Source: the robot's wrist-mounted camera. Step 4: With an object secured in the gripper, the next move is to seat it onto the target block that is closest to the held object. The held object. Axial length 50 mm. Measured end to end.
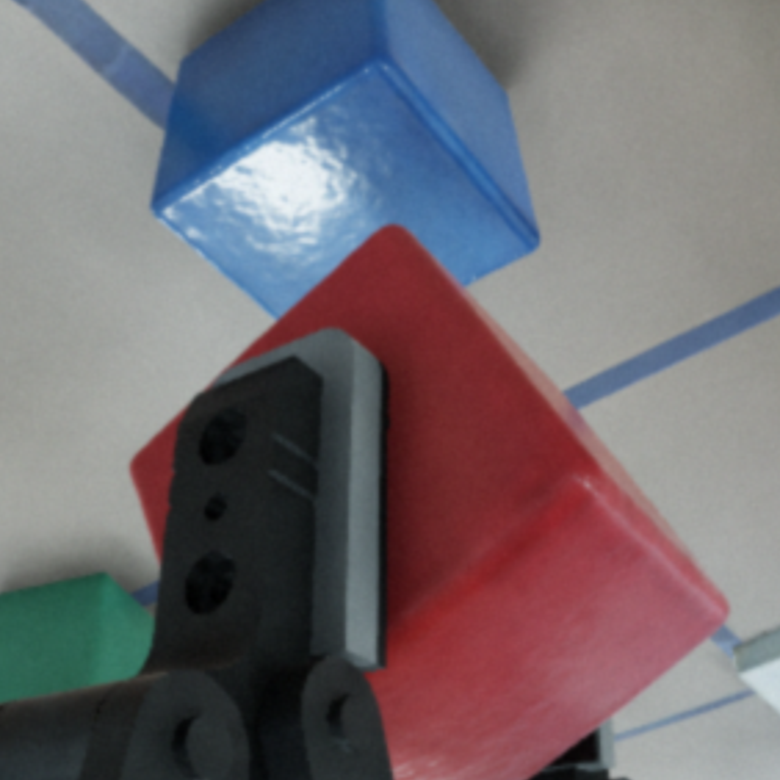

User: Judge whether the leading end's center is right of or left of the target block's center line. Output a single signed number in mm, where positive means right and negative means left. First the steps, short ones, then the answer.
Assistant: Leading end at (355, 421), target block at (349, 231)
Gap along the axis ≈ 41.4 mm
Pushed straight on, it lands at (349, 232)
Its miss has a component of 0.2 px left
Scale that way ≈ 5.89 px/mm
Offset = 0.2 / 5.89 = 0.0 mm
So: 0.0
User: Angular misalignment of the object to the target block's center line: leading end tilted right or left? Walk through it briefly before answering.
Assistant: Leading end at (355, 421)
30 mm back along its center line: (444, 570)
If it were straight, that would be at (361, 605)
The difference has a component of 83.0 px right
At about 7.95 px/mm, that's 83.0 / 7.95 = 10.4 mm
Its rear end leans asin(10.4 / 30) = 20° that way, so its leading end points left
So: Left
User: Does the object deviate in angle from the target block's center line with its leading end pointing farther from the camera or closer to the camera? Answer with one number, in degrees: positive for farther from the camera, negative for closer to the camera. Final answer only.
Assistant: 8
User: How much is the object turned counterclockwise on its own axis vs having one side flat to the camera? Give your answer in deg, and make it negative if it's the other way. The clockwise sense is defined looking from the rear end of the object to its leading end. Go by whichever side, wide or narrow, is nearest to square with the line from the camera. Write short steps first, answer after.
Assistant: Across its leading end, its midline runs from (235, 527) to (482, 309)
Square to the camera, that would run from (211, 507) to (499, 336)
So it's rolled about 15° counterclockwise
So: 15
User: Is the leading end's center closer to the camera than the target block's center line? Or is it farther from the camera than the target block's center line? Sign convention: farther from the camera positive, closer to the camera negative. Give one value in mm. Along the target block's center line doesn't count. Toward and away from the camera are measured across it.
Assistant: 0.3
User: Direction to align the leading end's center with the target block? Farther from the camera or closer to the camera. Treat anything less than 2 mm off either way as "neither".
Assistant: neither
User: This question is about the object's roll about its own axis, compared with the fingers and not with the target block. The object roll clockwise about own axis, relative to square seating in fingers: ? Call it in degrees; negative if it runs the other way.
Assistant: 1
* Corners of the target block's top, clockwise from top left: (146, 215), (383, 58), (545, 250), (324, 367)
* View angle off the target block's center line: 41 degrees
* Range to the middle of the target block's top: 18.0 cm
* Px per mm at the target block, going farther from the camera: 4.5
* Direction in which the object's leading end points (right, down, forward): [-0.41, -0.61, 0.67]
